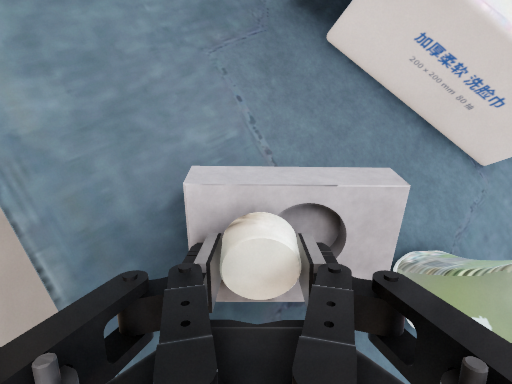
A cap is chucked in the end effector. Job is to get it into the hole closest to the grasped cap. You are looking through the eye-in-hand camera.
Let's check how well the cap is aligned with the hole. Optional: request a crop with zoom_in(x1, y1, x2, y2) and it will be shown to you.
zoom_in(60, 60, 360, 360)
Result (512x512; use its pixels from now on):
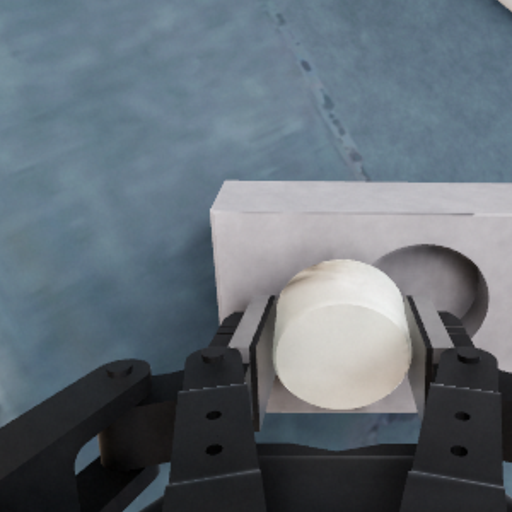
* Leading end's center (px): (340, 315)
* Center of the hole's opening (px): (419, 305)
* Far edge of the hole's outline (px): (426, 360)
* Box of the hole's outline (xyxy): [350, 244, 488, 361]
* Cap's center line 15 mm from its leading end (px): (341, 347)
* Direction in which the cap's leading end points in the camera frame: [-0.02, -0.44, 0.90]
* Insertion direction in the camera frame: [-0.02, -0.42, 0.91]
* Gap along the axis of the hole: 3.0 mm
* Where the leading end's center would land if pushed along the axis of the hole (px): (340, 309)
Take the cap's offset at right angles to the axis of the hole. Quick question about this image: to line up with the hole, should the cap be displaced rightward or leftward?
It should be displaced rightward.
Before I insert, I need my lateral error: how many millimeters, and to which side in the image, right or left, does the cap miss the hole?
24.3 mm, left
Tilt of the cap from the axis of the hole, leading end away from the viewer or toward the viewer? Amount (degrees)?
1° toward
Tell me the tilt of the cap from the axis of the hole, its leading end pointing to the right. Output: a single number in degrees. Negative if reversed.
0
